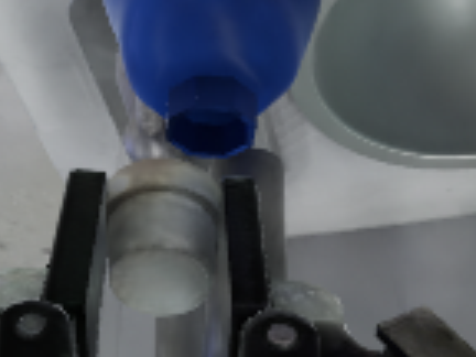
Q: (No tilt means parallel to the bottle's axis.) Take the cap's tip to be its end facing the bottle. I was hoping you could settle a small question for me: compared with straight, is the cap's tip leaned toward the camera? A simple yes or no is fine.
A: No

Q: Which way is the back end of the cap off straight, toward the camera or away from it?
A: Toward the camera, by 20°.

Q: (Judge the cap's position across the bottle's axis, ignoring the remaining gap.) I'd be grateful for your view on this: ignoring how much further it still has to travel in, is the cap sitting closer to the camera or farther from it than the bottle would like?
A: farther

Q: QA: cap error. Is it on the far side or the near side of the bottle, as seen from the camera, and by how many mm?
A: Far side, 5.1 mm

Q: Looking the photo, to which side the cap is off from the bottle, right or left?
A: Left

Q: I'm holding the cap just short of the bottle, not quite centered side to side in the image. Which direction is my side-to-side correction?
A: Rightward.

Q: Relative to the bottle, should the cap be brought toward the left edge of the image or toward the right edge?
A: It should be brought toward the right edge.
